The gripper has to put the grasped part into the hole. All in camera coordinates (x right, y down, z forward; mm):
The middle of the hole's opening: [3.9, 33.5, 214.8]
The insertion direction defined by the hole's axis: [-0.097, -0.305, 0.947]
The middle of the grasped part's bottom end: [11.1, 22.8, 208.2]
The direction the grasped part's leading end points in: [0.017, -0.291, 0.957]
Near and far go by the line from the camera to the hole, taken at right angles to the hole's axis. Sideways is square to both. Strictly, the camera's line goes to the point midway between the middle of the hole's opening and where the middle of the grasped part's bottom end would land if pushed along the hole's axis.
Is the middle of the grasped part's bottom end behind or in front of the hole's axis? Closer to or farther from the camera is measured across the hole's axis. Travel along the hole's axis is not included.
in front
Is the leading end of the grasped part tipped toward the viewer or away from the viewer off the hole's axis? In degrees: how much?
3° away
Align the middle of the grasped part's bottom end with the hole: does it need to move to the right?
no
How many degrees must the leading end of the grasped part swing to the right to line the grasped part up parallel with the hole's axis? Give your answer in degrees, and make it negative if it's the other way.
-6
